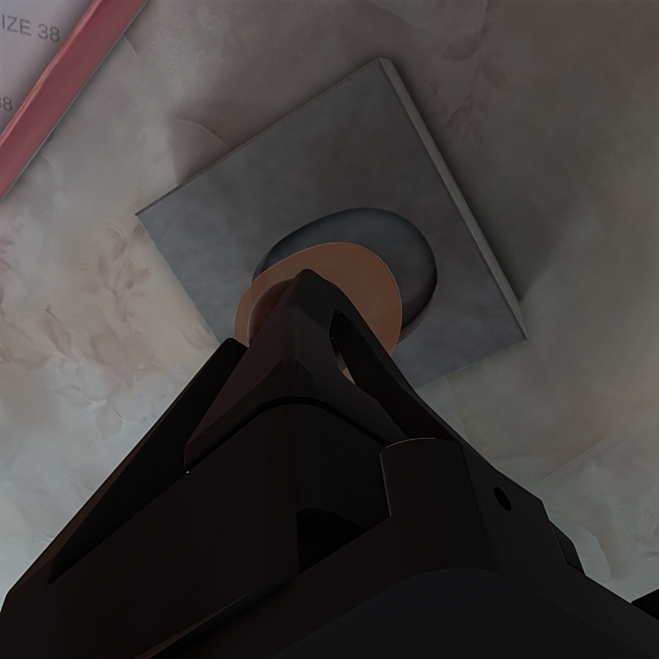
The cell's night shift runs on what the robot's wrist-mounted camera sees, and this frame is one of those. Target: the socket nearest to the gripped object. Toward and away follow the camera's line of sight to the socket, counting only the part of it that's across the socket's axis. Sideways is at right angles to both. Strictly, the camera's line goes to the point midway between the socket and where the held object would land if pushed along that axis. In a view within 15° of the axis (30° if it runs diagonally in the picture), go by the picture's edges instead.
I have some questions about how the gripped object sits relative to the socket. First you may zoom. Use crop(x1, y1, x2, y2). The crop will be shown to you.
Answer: crop(150, 120, 550, 520)
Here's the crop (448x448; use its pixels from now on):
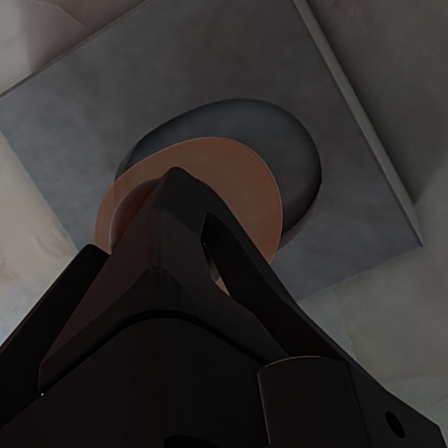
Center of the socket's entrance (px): (214, 187)
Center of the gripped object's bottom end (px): (183, 227)
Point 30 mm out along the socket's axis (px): (188, 231)
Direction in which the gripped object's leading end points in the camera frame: [0.49, -0.03, 0.87]
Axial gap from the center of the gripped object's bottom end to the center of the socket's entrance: 9.8 mm
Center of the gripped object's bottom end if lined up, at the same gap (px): (206, 200)
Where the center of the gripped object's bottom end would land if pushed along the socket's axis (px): (192, 213)

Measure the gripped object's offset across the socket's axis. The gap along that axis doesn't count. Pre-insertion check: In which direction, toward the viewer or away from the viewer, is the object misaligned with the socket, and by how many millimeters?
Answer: Away from the viewer, 8.4 mm

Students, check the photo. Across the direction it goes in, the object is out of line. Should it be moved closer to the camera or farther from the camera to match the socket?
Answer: Closer

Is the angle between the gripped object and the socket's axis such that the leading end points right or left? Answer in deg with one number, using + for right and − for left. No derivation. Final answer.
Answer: 25.2

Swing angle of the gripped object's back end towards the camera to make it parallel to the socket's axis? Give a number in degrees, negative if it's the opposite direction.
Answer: -5.0
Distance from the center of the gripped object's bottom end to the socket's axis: 8.5 mm
